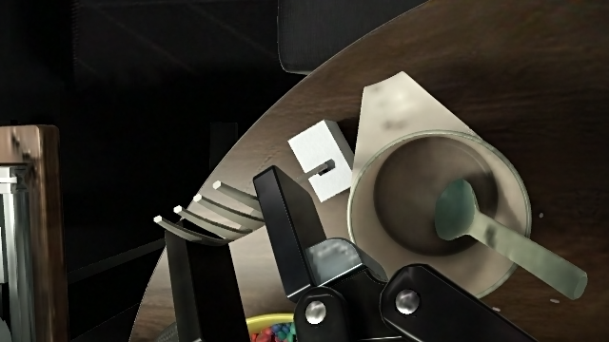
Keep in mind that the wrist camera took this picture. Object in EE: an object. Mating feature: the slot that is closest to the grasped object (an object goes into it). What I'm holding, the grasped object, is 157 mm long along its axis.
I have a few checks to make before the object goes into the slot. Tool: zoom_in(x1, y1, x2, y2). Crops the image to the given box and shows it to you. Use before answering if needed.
zoom_in(280, 120, 380, 220)
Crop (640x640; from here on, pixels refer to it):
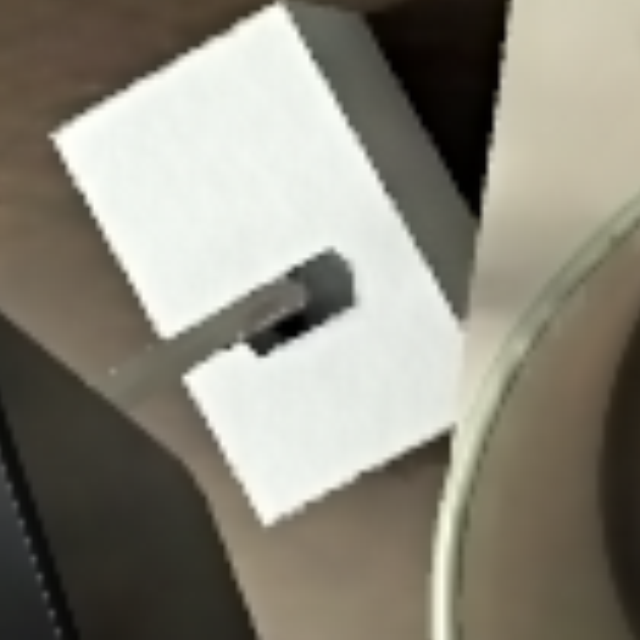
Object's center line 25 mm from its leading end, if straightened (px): [188, 333]
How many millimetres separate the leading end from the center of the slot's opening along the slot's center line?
Hard to tell from nearly end-on: roughly 11 to 42 mm. A look from the side would settle it.
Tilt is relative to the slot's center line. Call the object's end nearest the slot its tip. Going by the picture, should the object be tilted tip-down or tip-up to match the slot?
tip-down
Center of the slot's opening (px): [294, 303]
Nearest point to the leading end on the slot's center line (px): [226, 320]
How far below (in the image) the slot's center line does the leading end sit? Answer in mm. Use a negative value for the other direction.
0
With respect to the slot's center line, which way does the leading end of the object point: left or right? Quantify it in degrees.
2 deg left
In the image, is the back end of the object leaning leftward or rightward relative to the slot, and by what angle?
Rightward, 2°
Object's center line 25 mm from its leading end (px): [201, 349]
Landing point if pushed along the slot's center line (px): [323, 298]
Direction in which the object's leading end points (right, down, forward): [0.20, -0.11, 0.97]
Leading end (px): [257, 315]
